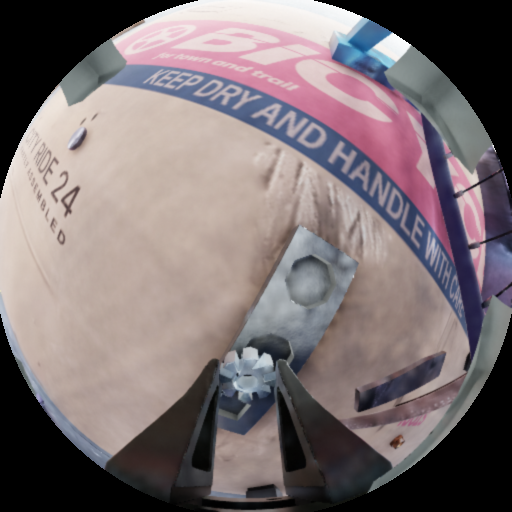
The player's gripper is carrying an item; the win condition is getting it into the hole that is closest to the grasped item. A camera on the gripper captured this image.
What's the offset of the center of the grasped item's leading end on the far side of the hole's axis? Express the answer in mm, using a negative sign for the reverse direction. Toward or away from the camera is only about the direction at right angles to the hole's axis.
1.4

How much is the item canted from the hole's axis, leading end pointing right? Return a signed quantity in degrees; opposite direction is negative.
1

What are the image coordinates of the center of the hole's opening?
x=268, y=357

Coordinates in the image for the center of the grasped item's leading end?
x=247, y=369

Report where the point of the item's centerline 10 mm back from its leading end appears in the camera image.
x=247, y=379

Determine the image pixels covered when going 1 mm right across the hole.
1.6

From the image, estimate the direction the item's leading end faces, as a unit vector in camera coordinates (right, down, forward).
[-0.05, 0.00, 1.00]

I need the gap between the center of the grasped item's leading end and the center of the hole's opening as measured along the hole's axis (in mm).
9.5 mm

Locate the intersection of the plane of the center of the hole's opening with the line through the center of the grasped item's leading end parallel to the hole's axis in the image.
x=247, y=361
